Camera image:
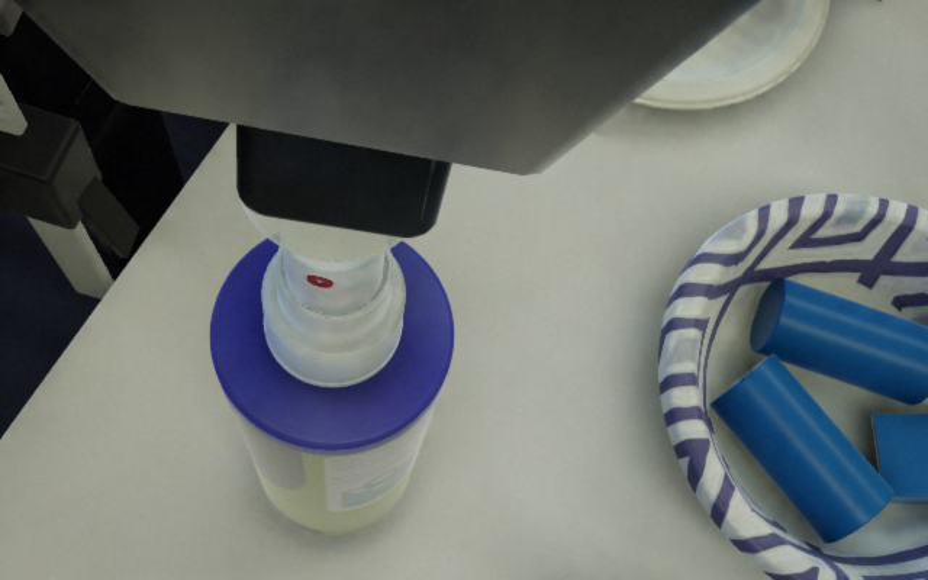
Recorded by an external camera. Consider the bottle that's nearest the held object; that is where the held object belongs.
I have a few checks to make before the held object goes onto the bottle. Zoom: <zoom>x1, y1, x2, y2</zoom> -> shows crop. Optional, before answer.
<zoom>80, 0, 540, 460</zoom>
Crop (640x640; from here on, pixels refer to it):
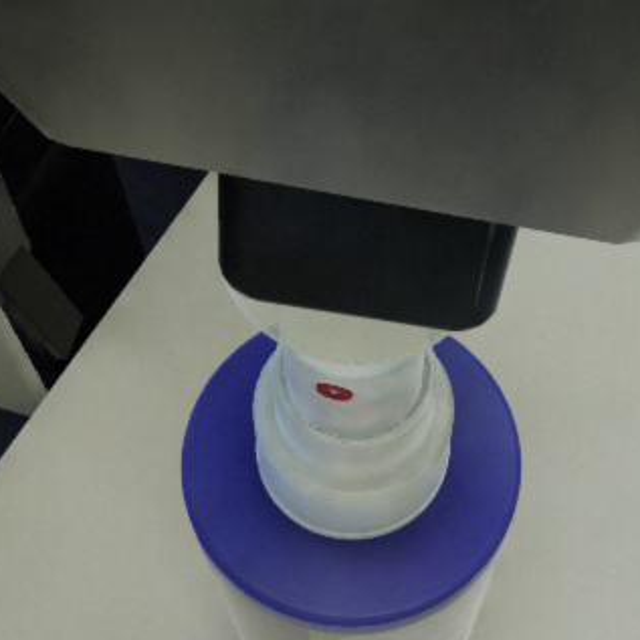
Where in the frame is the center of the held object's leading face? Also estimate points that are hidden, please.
(350, 258)
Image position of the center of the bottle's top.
(353, 309)
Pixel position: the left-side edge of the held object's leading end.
(219, 248)
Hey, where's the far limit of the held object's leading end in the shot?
(348, 160)
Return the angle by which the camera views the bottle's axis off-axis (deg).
25°
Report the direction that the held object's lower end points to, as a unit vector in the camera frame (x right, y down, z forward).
[-0.22, 0.51, 0.83]
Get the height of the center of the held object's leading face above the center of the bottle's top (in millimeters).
25 mm
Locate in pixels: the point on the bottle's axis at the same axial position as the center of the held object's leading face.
(352, 201)
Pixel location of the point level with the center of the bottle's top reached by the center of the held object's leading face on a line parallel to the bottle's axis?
(351, 359)
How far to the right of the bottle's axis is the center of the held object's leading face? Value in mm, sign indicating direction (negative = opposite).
0
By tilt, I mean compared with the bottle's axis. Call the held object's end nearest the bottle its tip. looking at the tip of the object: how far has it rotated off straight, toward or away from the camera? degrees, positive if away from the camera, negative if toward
-10°
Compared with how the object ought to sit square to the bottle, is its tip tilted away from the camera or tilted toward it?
Toward it
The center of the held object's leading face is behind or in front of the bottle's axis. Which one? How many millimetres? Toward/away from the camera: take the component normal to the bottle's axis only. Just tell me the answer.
in front, 6 mm
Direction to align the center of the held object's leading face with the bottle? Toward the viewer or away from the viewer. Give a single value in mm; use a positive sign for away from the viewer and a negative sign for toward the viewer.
6
